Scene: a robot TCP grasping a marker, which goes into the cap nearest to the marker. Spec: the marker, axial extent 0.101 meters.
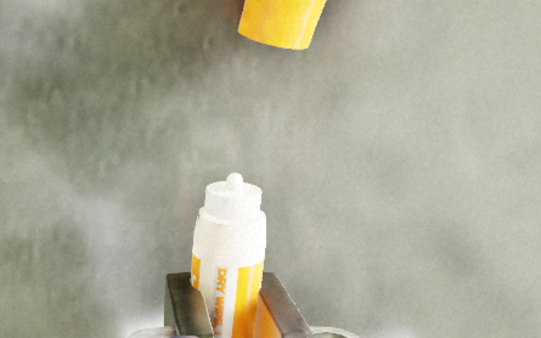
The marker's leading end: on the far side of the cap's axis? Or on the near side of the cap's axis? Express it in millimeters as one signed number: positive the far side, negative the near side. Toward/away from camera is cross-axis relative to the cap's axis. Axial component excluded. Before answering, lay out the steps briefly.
Leading end at (235, 173), cap at (273, 38)
Gap along the axis ≈ 29.1 mm
Pushed straight in, it lands at (274, 45)
Its miss has a component of 7.0 px to the near side
Scale that way ≈ 0.95 px/mm
Offset = 7.0 / 0.95 = 7.4 mm
Answer: -7.4
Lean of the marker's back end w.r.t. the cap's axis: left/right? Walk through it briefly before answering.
Leading end at (235, 173)
30 mm back along its center line: (224, 289)
If it were straight, that would be at (202, 279)
The difference has a component of 23.8 px right
At about 4.03 px/mm, that's 23.8 / 4.03 = 5.9 mm
Its back end leans asin(5.9 / 30) = 11° that way, so its leading end points left
Answer: Right
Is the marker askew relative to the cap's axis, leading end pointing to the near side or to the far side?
Far side
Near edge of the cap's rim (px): (271, 44)
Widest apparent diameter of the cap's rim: 65 px
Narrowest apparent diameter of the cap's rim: 13 px
